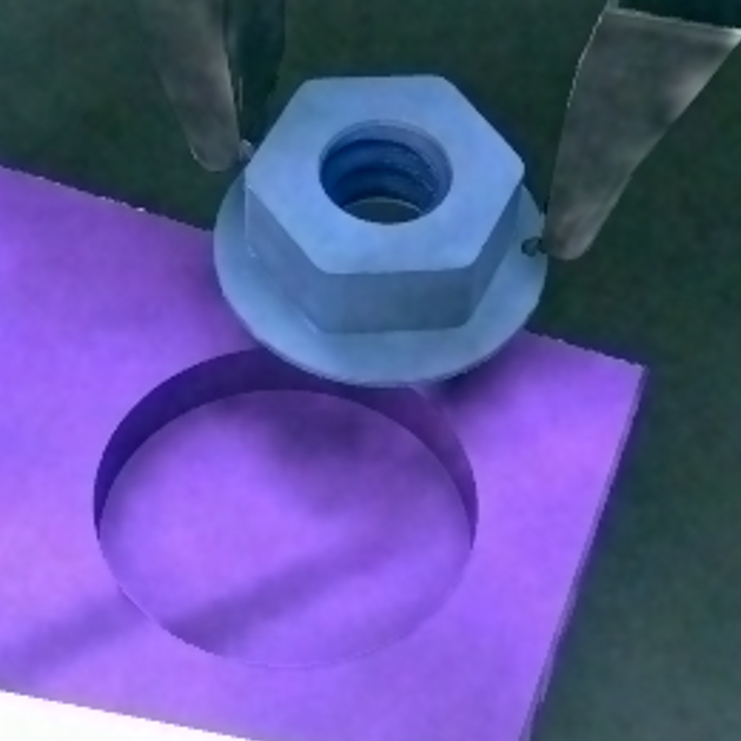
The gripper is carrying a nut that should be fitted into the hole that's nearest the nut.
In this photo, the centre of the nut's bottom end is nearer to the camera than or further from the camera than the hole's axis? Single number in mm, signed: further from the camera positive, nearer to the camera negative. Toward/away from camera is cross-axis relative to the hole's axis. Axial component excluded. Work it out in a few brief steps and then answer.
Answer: Bottom at (381, 252), hole at (288, 498)
Gap along the axis ≈ 12.4 mm
Pushed straight in, it lands at (375, 329)
Its miss has a component of 173.8 px further from the camera
Scale that way ≈ 7.71 px/mm
Offset = 173.8 / 7.71 = 22.5 mm
Final answer: 22.5

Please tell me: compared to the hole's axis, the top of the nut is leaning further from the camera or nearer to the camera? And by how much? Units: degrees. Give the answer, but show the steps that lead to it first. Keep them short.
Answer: If it were straight, the nut would be seen about 42° from end-on
It's seen about 38° from end-on
Its top leans 42 - 38 = 4° nearer to the camera, so its bottom points further from the camera
Final answer: 4° nearer

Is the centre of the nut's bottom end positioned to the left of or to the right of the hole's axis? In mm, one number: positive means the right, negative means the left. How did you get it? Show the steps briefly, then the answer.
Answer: Bottom at (381, 252), hole at (288, 498)
Gap along the axis ≈ 12.4 mm
Pushed straight in, it lands at (375, 329)
Its miss has a component of 77.1 px to the right
Scale that way ≈ 9.6 px/mm
Offset = 77.1 / 9.6 = 8.0 mm
Final answer: 8.0

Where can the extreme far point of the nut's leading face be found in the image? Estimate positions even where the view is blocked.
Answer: (387, 125)

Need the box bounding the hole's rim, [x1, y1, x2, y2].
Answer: [93, 347, 477, 665]

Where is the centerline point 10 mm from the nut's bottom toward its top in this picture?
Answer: (385, 187)

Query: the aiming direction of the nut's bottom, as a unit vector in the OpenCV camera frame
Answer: [-0.09, 0.46, 0.88]

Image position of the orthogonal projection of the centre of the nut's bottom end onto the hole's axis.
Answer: (289, 425)

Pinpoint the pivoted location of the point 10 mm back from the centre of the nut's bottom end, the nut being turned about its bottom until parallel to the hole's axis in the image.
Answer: (387, 183)
